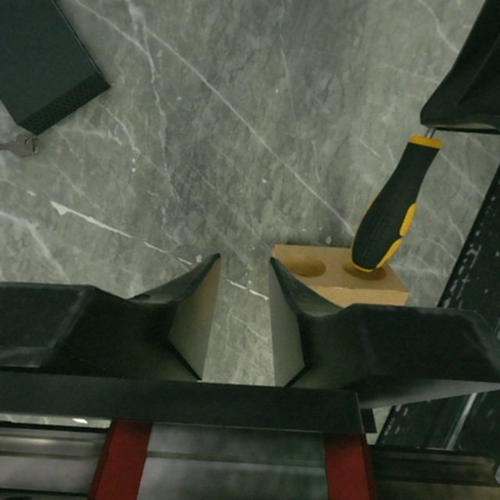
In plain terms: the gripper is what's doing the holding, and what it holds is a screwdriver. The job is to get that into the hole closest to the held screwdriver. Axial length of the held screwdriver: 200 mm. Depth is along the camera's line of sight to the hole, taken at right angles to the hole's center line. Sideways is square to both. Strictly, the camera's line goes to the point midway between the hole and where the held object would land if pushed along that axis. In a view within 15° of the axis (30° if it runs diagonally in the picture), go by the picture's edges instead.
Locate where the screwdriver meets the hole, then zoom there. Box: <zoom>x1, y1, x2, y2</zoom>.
<zoom>270, 110, 470, 310</zoom>
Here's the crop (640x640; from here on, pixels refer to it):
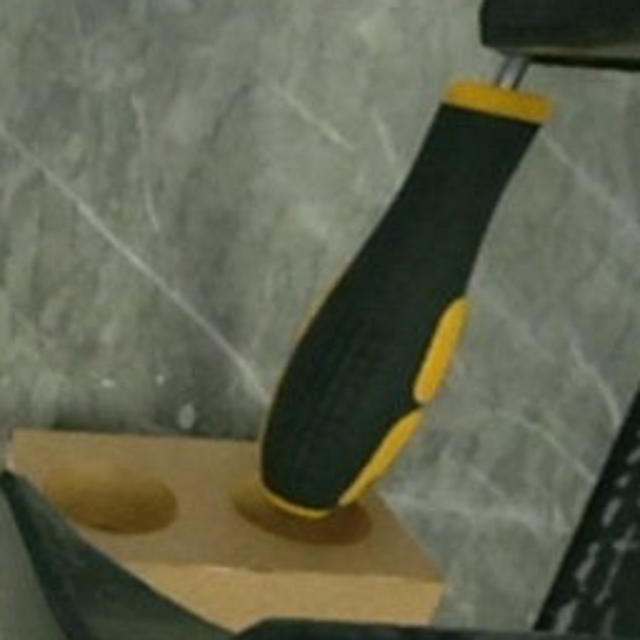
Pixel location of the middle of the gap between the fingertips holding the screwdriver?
(514, 70)
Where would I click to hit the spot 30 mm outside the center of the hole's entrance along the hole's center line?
(330, 408)
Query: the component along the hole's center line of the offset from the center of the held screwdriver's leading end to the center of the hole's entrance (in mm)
3.1 mm
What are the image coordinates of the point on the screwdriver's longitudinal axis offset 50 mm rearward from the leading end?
(382, 325)
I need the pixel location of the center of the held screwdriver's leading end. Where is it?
(293, 500)
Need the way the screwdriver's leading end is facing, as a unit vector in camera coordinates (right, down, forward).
[-0.18, 0.84, 0.50]
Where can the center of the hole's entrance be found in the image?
(297, 506)
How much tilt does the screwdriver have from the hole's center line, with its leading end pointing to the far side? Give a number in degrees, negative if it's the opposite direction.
-5
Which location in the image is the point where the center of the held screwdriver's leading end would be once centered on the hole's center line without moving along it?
(300, 497)
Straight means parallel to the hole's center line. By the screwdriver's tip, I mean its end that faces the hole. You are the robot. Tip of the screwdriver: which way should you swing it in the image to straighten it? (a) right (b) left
a
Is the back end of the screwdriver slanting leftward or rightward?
It slants rightward.
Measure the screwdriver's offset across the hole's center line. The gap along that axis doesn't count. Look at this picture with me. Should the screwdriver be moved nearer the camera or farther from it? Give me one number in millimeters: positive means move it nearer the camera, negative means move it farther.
-2.5 mm
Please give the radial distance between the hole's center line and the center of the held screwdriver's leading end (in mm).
2.9 mm
